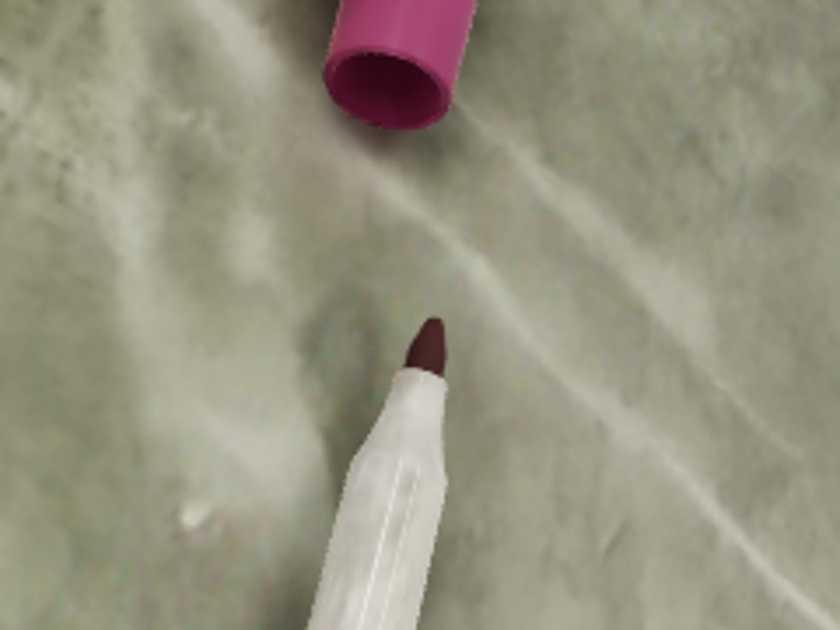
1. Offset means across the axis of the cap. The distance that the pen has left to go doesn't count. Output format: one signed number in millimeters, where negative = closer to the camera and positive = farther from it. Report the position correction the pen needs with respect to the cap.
-1.7

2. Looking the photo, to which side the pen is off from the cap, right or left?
Right
